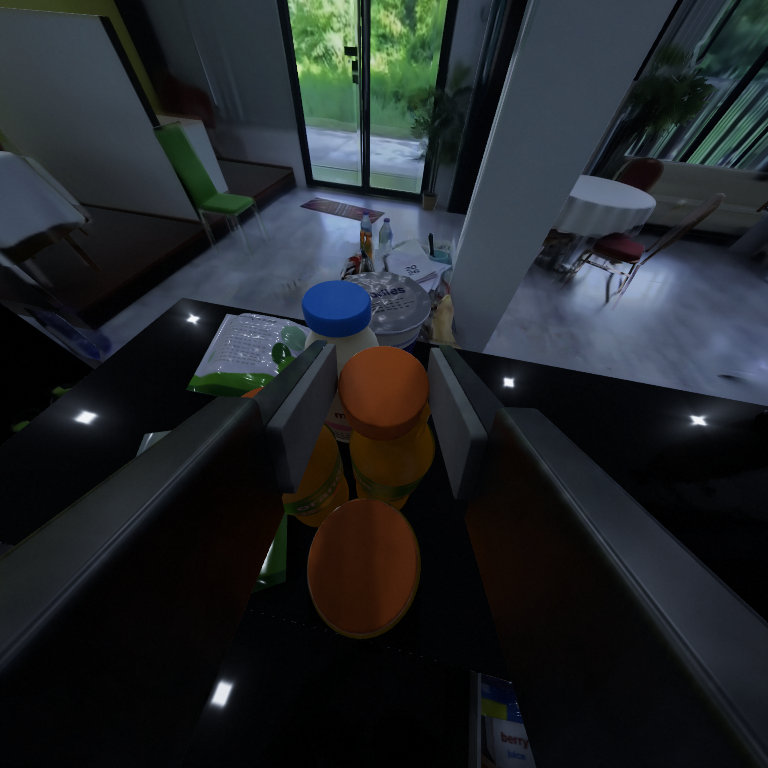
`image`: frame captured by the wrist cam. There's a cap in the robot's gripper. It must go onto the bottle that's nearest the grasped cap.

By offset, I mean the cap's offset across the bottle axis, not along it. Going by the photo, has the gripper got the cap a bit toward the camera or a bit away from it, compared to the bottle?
A bit toward the camera, 2.9 mm.

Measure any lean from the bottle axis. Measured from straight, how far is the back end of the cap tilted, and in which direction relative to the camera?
10°, toward the camera

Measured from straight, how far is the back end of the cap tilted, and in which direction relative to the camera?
10°, toward the camera

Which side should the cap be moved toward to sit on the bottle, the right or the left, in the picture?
right
